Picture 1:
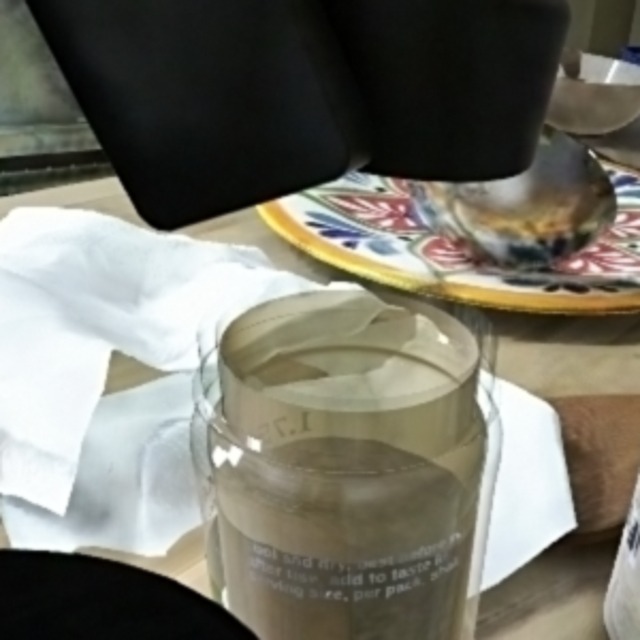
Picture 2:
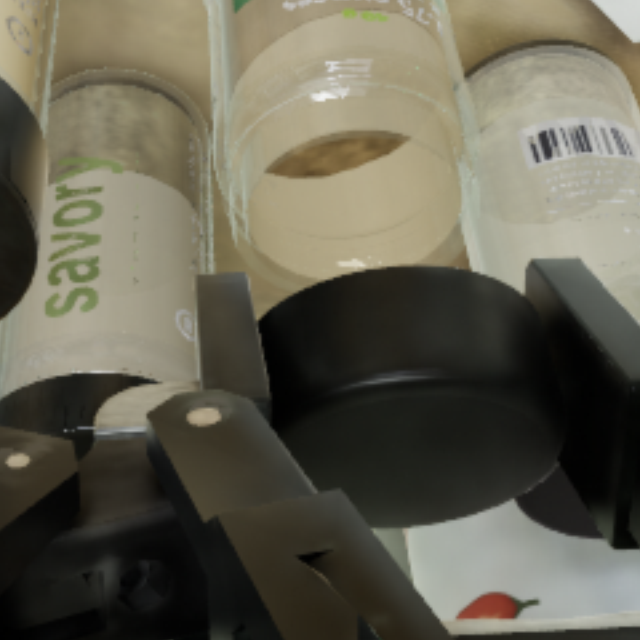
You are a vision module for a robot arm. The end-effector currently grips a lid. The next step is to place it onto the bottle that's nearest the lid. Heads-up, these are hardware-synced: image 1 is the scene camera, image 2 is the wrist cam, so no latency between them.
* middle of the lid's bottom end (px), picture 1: (356, 115)
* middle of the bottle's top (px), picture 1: (354, 328)
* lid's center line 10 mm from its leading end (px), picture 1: (367, 16)
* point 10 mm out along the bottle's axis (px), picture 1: (355, 255)
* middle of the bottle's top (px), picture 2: (355, 219)
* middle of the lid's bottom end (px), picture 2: (389, 352)
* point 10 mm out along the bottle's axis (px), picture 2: (362, 269)
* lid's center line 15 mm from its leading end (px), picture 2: (404, 452)
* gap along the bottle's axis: 25.7 mm
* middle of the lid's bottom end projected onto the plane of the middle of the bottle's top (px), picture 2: (367, 216)
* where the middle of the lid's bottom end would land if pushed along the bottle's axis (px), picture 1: (354, 322)
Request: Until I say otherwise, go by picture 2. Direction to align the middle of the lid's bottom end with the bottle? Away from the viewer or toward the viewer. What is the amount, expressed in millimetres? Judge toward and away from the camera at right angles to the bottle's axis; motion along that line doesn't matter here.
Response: away, 0.3 mm
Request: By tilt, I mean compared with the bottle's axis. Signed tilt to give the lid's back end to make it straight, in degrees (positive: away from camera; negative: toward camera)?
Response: -6°
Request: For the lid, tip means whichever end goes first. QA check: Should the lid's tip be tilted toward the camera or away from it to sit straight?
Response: The tip should be tilted 6° away from the camera.
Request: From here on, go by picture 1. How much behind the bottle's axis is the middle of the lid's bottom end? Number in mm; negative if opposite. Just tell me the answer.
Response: 1.9
